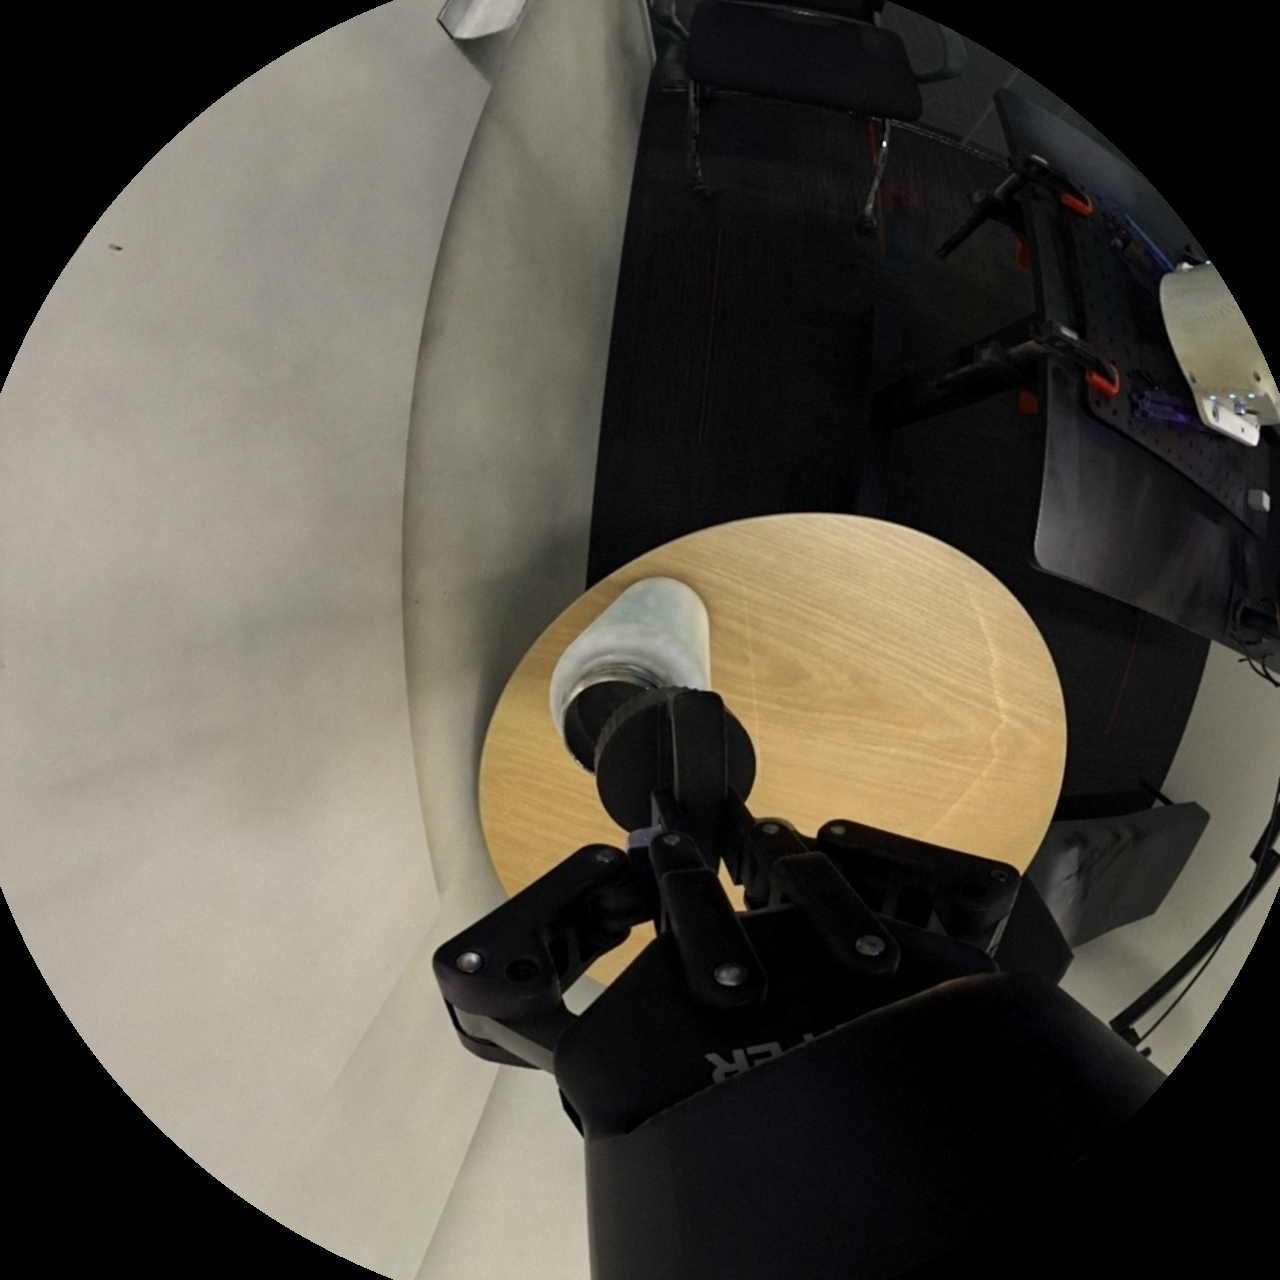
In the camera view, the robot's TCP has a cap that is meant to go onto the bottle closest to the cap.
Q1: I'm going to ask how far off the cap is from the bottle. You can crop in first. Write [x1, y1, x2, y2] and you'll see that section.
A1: [490, 620, 910, 1040]
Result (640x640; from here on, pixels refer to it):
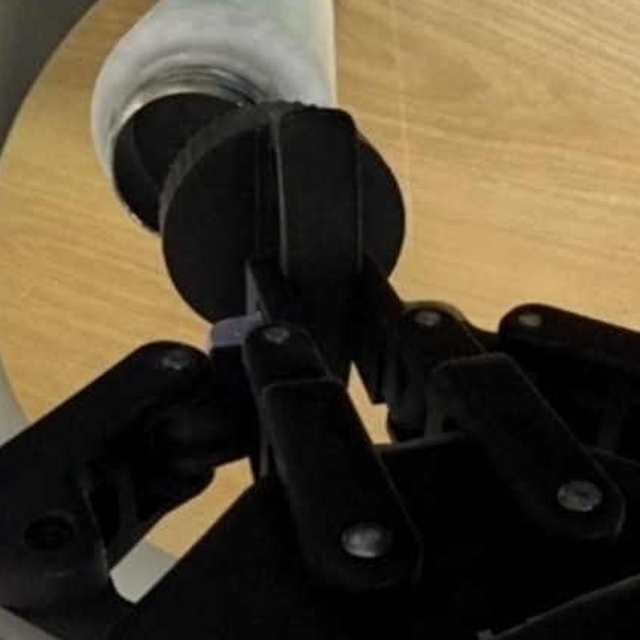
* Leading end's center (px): (275, 209)
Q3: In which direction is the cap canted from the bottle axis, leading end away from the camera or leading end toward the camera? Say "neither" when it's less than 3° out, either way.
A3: Away
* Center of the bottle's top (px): (193, 172)
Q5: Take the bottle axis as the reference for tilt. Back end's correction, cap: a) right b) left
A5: b
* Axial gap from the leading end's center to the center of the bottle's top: 11.3 mm
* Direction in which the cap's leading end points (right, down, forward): [-0.10, -0.17, 0.98]
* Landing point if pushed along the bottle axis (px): (278, 192)
